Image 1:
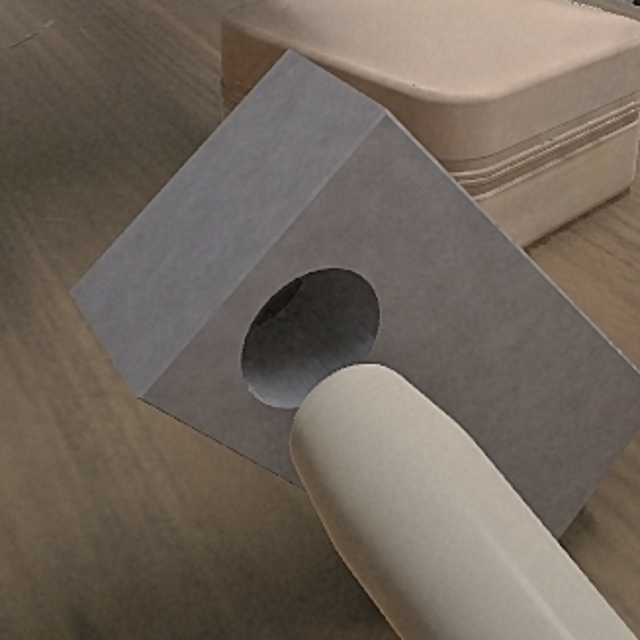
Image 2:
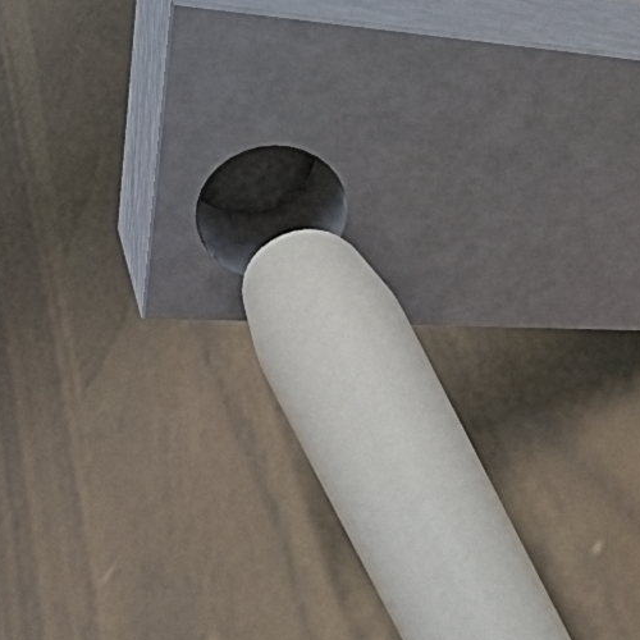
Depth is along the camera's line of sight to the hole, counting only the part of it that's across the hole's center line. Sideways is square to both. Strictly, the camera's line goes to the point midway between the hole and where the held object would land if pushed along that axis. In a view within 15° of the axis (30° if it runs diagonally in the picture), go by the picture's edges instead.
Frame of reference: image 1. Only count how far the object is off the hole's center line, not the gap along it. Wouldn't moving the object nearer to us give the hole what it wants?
Yes
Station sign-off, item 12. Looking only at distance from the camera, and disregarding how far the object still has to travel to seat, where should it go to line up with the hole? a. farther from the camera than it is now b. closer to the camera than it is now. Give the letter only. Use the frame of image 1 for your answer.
b
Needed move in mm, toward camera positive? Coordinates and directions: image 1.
2 mm
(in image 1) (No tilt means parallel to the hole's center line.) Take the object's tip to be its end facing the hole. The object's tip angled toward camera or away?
toward
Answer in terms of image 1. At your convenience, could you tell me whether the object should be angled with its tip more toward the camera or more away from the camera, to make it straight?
Away
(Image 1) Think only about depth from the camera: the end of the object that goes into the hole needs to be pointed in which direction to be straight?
Away from the camera
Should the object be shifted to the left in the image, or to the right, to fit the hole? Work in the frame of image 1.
It should be shifted to the right.
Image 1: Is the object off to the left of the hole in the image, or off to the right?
It's off to the left.
